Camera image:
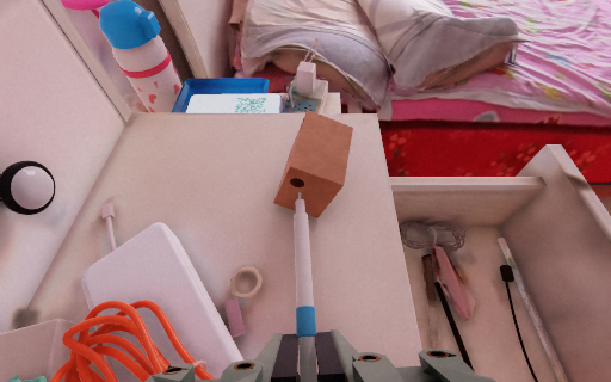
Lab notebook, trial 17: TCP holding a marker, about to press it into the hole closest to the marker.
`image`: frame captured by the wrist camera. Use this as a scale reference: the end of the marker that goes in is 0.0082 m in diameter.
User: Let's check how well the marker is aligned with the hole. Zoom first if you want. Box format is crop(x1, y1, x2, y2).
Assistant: crop(240, 140, 360, 260)
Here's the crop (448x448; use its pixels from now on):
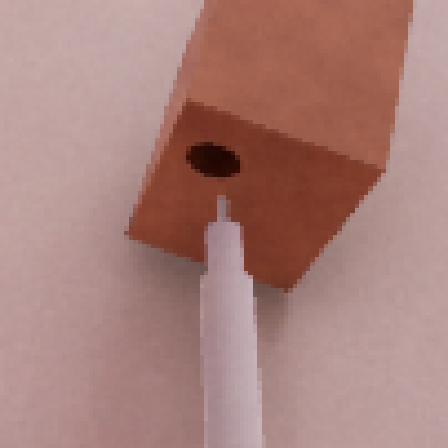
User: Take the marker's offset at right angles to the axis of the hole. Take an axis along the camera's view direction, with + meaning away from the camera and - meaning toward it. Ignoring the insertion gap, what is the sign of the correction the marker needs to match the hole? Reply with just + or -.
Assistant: +
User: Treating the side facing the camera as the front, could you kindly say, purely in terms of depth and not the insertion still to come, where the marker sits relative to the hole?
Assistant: In front of it
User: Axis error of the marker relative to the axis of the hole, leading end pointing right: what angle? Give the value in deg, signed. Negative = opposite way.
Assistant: -15
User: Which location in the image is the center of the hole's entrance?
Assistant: [213, 161]
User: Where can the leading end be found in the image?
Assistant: [221, 197]
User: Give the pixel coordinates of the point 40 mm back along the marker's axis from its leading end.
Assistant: [233, 428]
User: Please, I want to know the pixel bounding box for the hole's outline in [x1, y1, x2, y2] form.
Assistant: [186, 143, 241, 178]
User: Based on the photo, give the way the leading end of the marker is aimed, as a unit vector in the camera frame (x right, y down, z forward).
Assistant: [-0.05, -0.83, 0.55]
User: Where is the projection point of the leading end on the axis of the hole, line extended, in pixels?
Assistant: [201, 205]
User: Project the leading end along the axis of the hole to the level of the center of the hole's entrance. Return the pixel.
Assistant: [233, 152]
